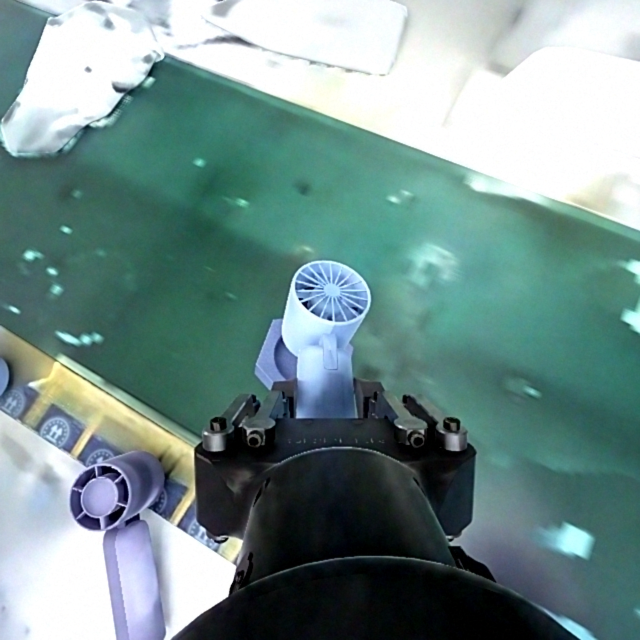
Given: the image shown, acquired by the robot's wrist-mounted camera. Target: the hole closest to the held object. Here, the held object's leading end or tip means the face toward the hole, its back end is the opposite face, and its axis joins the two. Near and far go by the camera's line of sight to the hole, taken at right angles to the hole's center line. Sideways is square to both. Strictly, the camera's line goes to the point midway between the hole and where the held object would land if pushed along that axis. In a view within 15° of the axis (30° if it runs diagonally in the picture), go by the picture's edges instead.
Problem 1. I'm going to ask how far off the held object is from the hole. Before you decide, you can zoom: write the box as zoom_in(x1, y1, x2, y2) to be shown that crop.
zoom_in(220, 250, 380, 410)
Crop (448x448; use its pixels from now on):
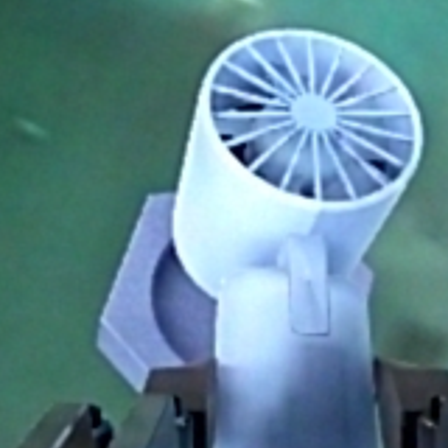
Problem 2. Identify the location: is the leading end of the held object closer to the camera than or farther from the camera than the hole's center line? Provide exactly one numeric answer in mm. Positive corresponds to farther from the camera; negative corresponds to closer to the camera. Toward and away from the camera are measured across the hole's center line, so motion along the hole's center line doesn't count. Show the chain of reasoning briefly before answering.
Leading end at (264, 236), hole at (244, 294)
Gap along the axis ≈ 31.6 mm
Pushed straight in, it lands at (244, 277)
Its miss has a component of 16.1 px farther from the camera
Scale that way ≈ 3.01 px/mm
Offset = 16.1 / 3.01 = 5.3 mm
Answer: +5.3
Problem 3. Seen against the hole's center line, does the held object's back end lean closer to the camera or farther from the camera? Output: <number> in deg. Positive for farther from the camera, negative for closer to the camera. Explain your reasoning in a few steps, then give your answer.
If it were straight, the held object would be seen about 26° from end-on
It's seen about 35° from end-on
Its back end leans 35 - 26 = 9° farther from the camera, so its leading end points closer to the camera
Answer: +9
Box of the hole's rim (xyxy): [150, 210, 333, 386]
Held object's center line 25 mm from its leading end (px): (285, 185)
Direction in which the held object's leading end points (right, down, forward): [-0.23, 0.56, 0.80]
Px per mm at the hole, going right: 3.3
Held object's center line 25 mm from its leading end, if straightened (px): (283, 197)
